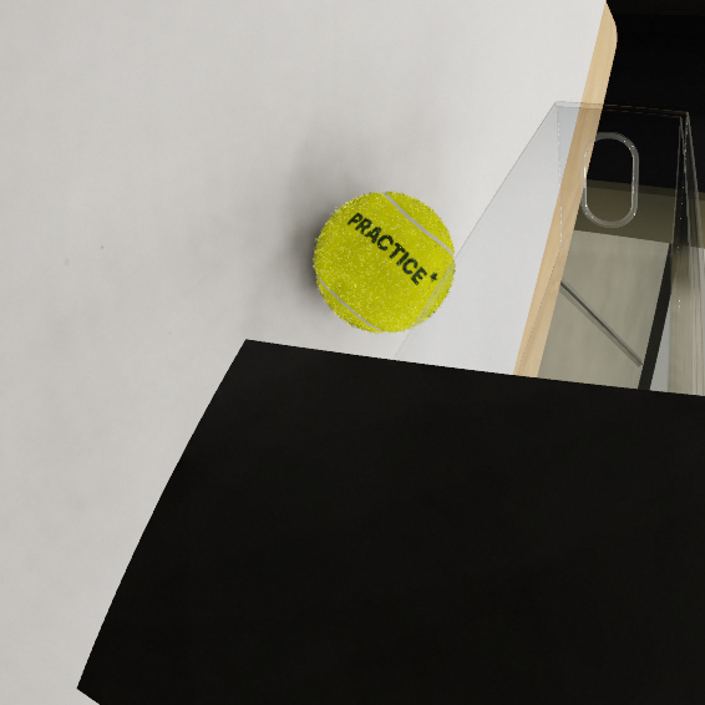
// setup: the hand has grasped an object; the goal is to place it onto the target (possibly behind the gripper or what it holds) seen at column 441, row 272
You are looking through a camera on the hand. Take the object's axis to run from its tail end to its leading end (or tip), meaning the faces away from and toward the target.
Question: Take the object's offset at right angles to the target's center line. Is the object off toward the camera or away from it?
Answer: away

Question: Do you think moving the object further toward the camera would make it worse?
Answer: No

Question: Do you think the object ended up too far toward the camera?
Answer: No

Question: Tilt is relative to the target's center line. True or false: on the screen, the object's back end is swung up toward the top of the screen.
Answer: True

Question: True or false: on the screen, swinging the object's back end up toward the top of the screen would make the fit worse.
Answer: True

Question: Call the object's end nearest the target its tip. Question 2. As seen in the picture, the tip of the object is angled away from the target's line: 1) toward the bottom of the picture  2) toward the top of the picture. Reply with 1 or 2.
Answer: 1

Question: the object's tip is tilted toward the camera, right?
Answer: yes

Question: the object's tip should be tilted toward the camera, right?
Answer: no

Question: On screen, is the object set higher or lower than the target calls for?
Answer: lower
